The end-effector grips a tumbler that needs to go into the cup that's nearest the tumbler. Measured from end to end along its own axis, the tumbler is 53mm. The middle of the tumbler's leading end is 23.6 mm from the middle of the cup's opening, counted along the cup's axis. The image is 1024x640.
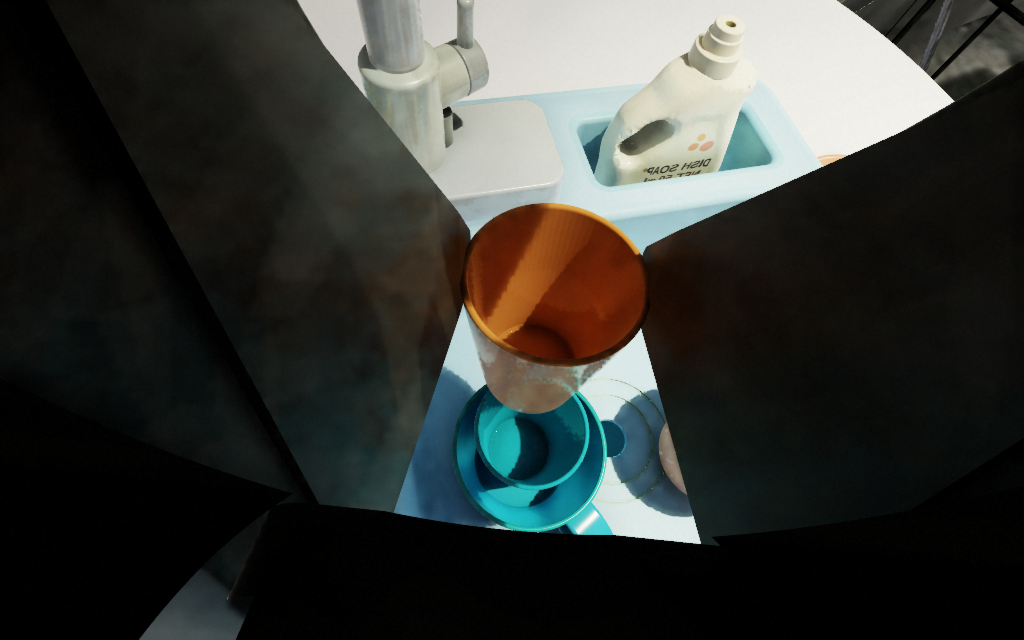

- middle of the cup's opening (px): [532, 427]
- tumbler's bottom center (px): [530, 367]
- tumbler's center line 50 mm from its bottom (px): [554, 282]
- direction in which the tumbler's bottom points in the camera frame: [-0.07, 0.47, 0.88]
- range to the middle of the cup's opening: 16.1 cm
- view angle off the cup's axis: 13°
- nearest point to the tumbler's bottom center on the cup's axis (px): [542, 413]
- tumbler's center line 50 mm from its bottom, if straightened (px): [559, 296]
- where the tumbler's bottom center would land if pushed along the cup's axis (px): [523, 387]

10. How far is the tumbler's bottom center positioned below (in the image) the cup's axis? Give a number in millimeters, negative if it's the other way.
-14.4

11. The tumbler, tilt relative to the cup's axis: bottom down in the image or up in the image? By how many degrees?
down, 4°

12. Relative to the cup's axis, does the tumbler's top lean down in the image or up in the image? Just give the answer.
up

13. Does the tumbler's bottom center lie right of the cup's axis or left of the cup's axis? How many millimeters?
left, 3.2 mm
